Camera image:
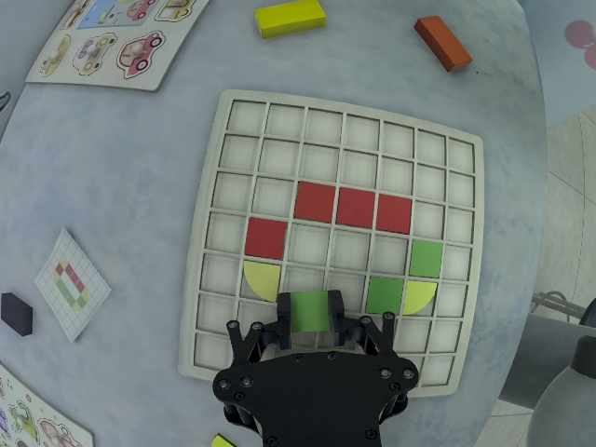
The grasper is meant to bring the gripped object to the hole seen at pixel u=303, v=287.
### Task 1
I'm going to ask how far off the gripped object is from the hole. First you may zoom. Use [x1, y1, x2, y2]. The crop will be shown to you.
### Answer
[230, 230, 360, 360]
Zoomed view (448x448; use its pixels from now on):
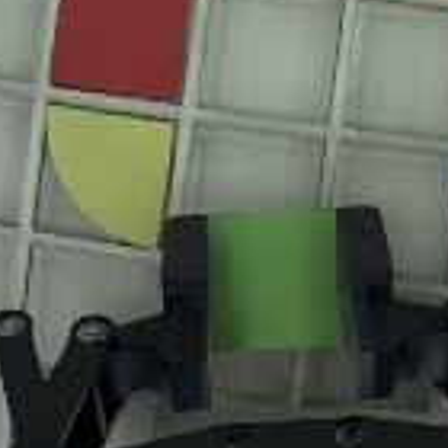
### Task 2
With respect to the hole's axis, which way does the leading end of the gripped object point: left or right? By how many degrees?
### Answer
Can't tell exactly from this view: probably between 32° left and 9° right. A closer look or another angle would help.
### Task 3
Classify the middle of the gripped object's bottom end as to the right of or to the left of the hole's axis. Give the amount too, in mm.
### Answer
right, 3.5 mm
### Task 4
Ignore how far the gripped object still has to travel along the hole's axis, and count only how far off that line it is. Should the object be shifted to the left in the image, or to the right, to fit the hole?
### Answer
It should be shifted to the left.
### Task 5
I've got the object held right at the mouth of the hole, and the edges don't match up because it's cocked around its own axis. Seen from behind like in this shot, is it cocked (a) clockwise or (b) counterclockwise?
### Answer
b
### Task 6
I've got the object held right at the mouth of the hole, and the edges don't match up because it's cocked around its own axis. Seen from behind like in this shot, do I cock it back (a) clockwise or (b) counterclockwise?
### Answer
a
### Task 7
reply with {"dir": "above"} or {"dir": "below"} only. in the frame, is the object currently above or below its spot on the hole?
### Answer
{"dir": "below"}
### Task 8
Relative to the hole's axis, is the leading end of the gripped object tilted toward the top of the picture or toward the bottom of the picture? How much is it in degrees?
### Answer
Unclear from this view: somewhere between 27° up and 15° down. A closer look or another angle would help.
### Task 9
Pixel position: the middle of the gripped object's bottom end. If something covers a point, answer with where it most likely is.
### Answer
(273, 279)
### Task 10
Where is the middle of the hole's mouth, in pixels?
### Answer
(251, 197)
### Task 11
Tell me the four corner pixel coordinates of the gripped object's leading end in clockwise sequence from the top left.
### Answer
(200, 214), (338, 206), (345, 341), (207, 349)
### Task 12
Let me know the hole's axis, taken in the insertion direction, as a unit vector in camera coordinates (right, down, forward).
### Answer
[-0.03, 0.09, 1.00]
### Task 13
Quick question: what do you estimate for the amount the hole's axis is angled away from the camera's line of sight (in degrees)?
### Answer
8°
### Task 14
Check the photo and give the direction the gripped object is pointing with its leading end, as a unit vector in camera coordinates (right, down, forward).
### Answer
[0.01, 0.20, 0.98]
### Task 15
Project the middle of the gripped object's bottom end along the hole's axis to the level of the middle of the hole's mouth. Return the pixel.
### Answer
(269, 265)
